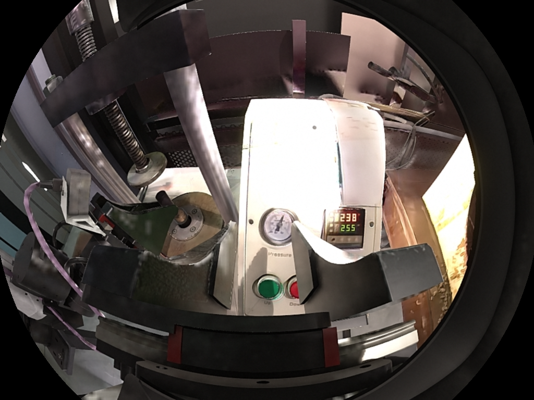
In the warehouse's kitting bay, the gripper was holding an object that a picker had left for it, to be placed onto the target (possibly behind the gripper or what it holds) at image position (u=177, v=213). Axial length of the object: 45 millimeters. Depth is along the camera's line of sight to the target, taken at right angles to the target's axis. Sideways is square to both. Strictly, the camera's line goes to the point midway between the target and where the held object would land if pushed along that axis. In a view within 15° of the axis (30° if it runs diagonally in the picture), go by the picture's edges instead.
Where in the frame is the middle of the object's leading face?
[173, 213]
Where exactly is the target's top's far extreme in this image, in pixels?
[174, 209]
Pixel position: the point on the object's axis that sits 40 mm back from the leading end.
[161, 196]
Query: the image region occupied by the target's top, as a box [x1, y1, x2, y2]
[171, 206, 183, 219]
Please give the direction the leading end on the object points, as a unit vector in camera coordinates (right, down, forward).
[0.12, 0.64, 0.76]
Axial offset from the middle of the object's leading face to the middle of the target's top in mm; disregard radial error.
5.5 mm
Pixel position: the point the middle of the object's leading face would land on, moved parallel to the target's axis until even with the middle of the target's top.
[175, 214]
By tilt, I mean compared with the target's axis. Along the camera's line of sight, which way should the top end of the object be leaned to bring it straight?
Toward the camera
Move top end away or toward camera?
toward
